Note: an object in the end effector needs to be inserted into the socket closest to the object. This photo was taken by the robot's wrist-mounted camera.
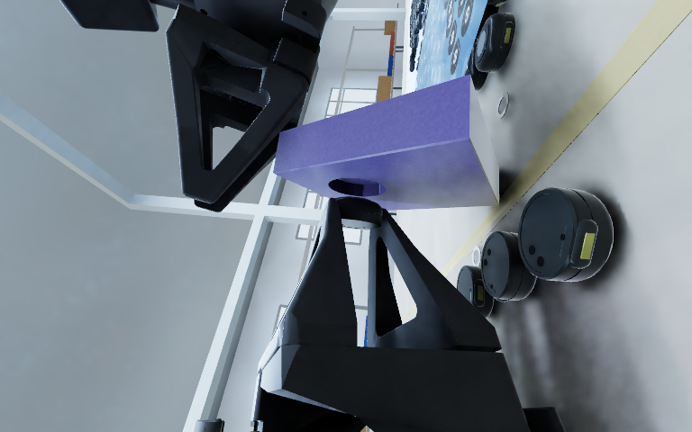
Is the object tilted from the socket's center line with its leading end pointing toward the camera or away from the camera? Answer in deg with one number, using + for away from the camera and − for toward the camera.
-1

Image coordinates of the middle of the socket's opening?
[357, 188]

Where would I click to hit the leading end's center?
[355, 201]

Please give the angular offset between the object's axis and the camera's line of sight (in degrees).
76

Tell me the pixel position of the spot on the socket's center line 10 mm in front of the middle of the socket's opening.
[355, 206]

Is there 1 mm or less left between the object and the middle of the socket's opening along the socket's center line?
no

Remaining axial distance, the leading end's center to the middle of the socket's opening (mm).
7 mm

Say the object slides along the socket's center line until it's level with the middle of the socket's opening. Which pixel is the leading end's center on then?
[356, 188]

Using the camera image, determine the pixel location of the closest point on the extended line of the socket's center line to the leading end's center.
[355, 201]
